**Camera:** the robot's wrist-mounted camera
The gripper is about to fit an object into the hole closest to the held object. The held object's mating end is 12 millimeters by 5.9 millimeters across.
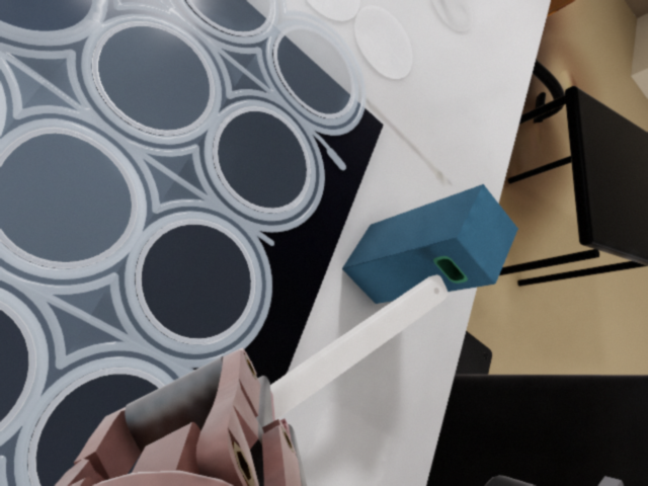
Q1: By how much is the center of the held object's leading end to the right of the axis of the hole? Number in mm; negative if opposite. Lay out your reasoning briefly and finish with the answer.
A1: Leading end at (442, 284), hole at (450, 269)
Gap along the axis ≈ 9.5 mm
Pushed straight in, it lands at (449, 269)
Its miss has a component of 1.0 px to the left
Scale that way ≈ 2.21 px/mm
Offset = 1.0 / 2.21 = 0.5 mm
Answer: -0.5
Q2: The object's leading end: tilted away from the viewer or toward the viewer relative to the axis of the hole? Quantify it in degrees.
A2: Away, 8 degrees
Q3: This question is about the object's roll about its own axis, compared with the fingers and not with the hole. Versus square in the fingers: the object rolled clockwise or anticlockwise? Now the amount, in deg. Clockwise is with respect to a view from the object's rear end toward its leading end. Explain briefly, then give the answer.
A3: Across its leading end, its midline runs from (437, 273) to (447, 294)
Square in the fingers, that would run from (437, 273) to (447, 294)
So it's rolled about 0°
Answer: 0 degrees
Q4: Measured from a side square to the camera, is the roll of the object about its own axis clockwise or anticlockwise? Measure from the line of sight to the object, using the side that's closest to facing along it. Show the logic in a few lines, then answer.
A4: Across its leading end, its midline runs from (437, 273) to (447, 294)
Square to the camera, that would run from (435, 274) to (449, 294)
So it's rolled about 19° clockwise
Answer: Clockwise
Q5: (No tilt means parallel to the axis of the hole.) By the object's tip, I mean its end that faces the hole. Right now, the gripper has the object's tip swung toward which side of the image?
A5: Right
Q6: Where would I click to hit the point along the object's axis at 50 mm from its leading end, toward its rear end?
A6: (363, 339)
